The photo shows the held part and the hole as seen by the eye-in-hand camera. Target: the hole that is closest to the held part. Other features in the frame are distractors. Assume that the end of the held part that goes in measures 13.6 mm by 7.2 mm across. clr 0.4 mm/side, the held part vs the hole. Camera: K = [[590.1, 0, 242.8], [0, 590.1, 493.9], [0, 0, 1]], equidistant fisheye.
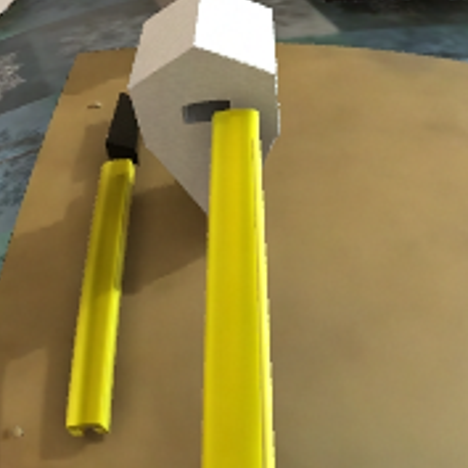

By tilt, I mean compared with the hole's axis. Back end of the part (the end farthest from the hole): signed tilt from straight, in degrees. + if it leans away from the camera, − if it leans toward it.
3.0°
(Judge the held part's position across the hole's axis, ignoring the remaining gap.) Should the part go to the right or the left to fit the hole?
It should go to the left.
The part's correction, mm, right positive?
-9 mm
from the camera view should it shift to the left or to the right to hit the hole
to the left
